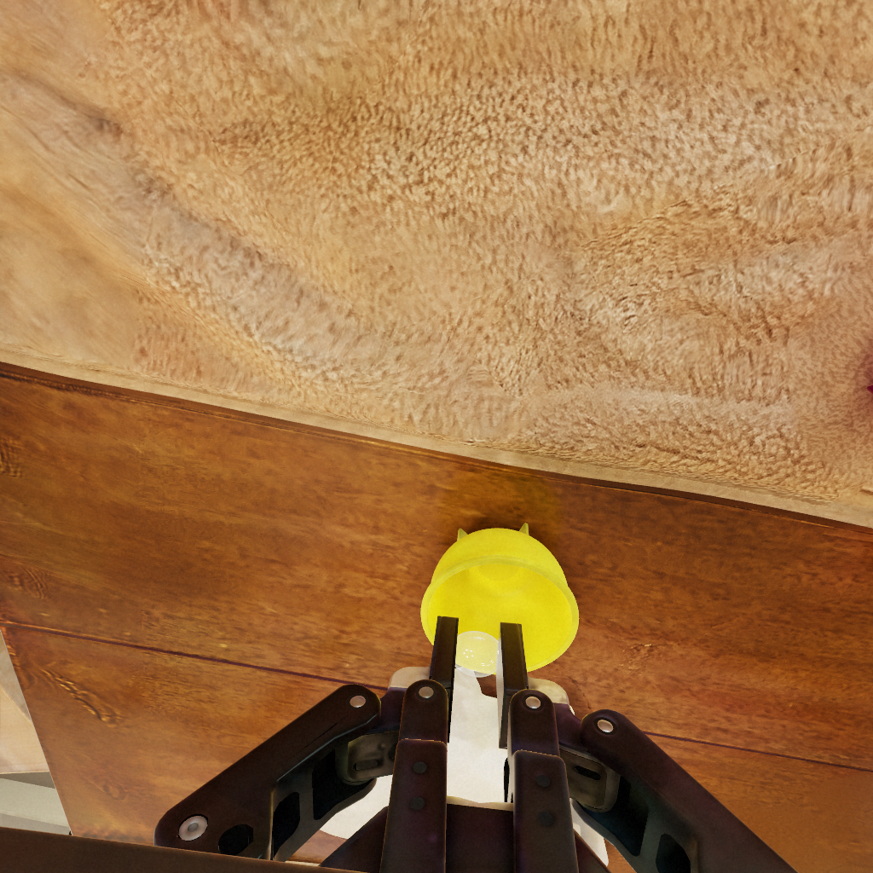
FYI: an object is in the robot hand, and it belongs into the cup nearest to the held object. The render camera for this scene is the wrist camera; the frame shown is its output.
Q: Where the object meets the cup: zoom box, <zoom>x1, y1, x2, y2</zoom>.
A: <zoom>330, 380, 680, 730</zoom>
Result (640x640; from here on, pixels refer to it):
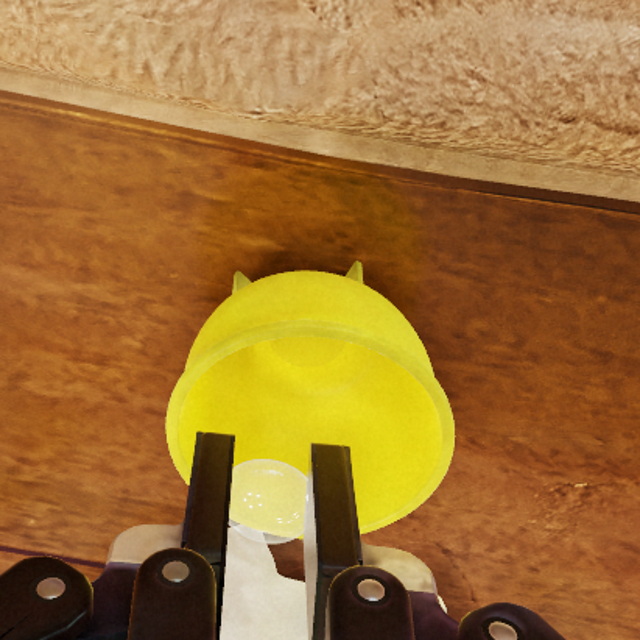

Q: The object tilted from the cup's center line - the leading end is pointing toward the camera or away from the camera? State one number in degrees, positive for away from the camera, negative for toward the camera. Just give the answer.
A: 3

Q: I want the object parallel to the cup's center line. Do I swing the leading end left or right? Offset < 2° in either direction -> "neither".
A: neither

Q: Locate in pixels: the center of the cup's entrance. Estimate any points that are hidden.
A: (308, 440)

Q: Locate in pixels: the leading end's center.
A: (267, 490)

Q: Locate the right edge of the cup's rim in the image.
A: (442, 447)

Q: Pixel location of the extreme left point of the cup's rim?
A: (177, 434)

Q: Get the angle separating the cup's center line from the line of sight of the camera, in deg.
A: 45°

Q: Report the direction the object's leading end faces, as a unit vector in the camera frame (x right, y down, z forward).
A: [0.09, -0.41, 0.91]

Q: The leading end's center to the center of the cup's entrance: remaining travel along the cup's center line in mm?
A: 13.6 mm

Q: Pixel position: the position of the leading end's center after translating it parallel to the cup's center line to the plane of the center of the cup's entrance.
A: (269, 438)

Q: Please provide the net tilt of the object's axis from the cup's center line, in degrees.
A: 3°
